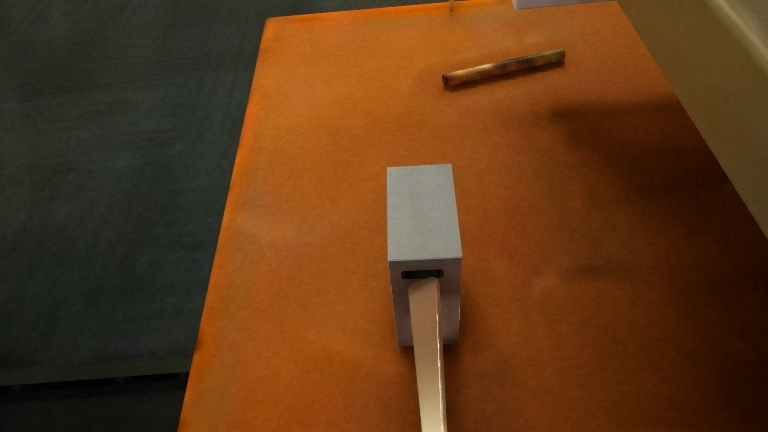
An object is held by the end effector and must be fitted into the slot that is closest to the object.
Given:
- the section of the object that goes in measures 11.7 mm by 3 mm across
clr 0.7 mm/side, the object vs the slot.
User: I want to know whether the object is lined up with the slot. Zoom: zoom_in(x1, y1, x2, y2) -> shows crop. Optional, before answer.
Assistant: zoom_in(320, 190, 490, 360)
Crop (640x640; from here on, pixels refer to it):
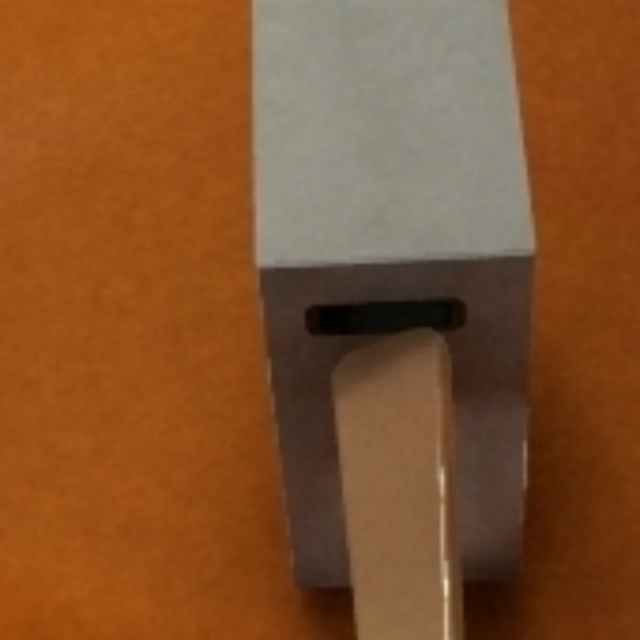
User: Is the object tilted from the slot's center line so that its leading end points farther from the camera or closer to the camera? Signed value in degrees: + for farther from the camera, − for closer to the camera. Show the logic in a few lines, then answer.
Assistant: If it were straight, the object would be seen about 56° from end-on
It's seen about 44° from end-on
Its back end leans 56 - 44 = 12° closer to the camera, so its leading end points farther from the camera
So: 12
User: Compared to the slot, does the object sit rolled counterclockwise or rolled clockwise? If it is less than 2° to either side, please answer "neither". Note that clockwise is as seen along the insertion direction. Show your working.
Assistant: Across its leading end, its midline runs from [339, 364] to [439, 327]
Matched to the slot, that would run from [333, 348] to [444, 342]
So it's rolled about 24° counterclockwise
So: Counterclockwise
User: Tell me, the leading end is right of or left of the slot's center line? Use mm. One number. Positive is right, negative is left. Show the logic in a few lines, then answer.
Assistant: Leading end at [389, 345], slot at [385, 317]
Gap along the axis ≈ 3.2 mm
Pushed straight in, it lands at [387, 319]
Its miss has a component of 1.6 px right
Scale that way ≈ 10.16 px/mm
Offset = 1.6 / 10.16 = 0.2 mm
So: 0.2
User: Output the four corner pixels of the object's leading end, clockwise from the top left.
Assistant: [332, 354], [432, 317], [445, 337], [346, 374]
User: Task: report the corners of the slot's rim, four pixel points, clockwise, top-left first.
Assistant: [317, 307], [452, 301], [452, 327], [319, 333]
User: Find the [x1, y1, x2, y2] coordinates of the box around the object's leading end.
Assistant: [332, 317, 445, 374]
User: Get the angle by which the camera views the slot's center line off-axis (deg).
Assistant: 55
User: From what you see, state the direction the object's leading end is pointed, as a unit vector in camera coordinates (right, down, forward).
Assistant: [0.00, -0.60, 0.80]
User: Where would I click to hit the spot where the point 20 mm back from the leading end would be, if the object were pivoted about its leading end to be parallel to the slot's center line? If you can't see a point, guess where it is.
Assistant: [399, 527]
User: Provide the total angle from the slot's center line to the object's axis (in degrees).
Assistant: 12
